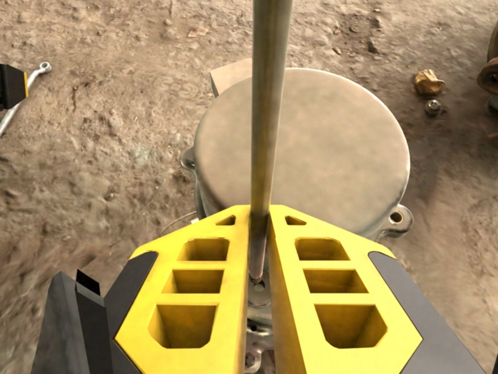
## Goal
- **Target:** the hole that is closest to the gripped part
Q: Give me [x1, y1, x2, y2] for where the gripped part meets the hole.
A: [210, 250, 310, 350]
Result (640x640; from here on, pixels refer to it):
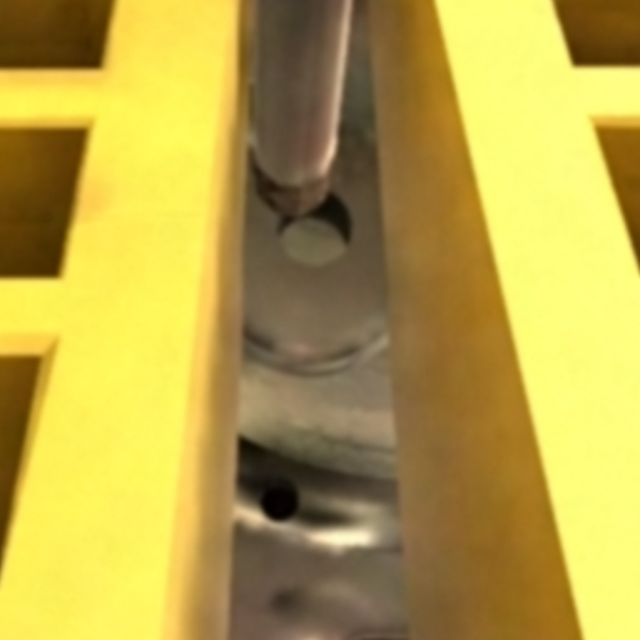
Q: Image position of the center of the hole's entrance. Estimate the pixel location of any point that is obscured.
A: (314, 226)
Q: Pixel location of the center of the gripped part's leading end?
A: (291, 180)
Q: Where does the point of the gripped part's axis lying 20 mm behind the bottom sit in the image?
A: (297, 82)
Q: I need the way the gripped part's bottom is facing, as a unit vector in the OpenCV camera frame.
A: [0.00, 0.52, 0.85]
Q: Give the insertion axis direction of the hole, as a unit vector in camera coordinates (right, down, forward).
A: [0.00, 0.48, 0.88]
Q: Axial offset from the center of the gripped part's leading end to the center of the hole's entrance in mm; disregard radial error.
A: Unclear when looking along the axis: about 11 to 31 mm. A side view would help.
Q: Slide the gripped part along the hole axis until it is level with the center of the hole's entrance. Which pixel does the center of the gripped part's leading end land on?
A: (286, 253)
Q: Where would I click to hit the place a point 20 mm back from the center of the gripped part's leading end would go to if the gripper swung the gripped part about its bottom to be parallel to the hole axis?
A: (297, 97)
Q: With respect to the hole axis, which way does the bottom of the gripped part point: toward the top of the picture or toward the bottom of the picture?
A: Down
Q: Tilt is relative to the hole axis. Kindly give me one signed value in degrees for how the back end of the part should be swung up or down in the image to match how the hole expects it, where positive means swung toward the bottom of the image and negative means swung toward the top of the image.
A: +2.6°
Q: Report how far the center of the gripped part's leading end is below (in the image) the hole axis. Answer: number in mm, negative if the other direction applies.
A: 2
